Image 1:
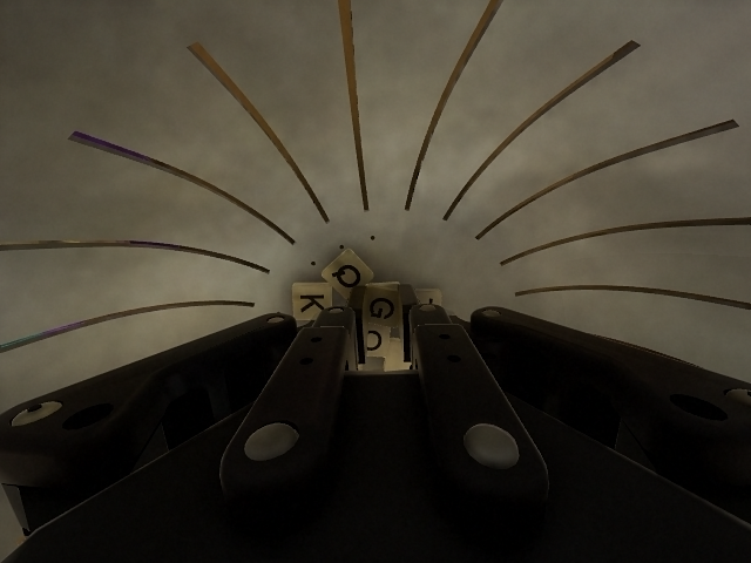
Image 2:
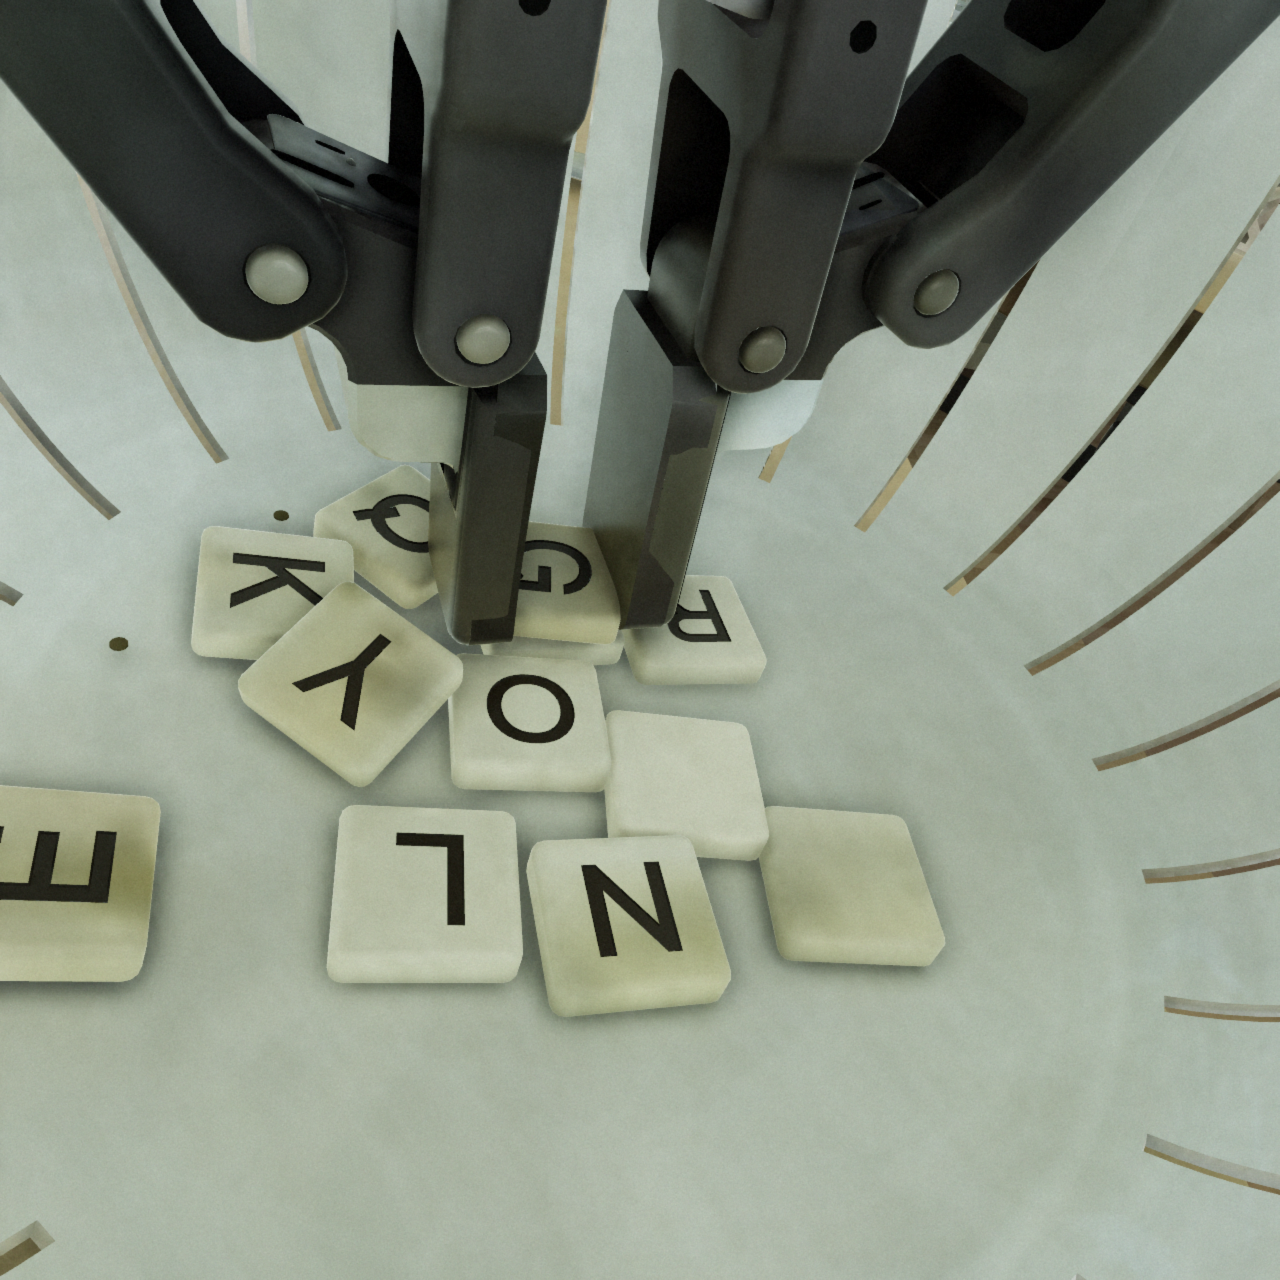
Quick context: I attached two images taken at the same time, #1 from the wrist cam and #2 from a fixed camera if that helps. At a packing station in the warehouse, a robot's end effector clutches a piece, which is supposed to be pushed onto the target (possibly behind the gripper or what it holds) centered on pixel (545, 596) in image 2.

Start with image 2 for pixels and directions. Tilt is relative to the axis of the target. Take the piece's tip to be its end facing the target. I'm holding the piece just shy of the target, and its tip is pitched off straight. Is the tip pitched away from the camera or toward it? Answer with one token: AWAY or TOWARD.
AWAY

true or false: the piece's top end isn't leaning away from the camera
true

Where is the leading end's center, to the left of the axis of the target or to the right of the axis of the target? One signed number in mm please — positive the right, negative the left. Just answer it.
0

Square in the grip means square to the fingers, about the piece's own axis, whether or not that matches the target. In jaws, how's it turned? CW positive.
+13°

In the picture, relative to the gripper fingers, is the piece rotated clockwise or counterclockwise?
It's rotated clockwise.

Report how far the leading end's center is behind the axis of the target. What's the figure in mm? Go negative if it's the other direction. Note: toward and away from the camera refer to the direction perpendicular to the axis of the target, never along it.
-1

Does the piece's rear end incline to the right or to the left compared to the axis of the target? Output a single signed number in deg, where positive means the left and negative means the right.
3

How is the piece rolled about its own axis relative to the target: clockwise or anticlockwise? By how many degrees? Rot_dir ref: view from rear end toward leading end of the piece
Clockwise, 15 degrees
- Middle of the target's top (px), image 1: [382, 302]
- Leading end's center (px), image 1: [382, 304]
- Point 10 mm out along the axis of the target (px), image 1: [384, 309]
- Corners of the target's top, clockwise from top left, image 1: [362, 285], [400, 283], [402, 319], [365, 321]
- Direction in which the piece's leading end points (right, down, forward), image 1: [0.01, -0.27, 0.96]
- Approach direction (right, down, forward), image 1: [-0.05, -0.24, 0.97]
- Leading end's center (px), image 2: [545, 591]
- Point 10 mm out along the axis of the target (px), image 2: [559, 539]
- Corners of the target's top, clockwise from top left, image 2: [463, 553], [591, 551], [630, 641], [492, 648]
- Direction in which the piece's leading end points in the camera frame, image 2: [-0.19, 0.69, 0.70]
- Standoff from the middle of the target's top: 1 mm
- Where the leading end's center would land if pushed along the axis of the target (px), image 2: [543, 598]
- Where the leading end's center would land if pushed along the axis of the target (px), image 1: [382, 303]
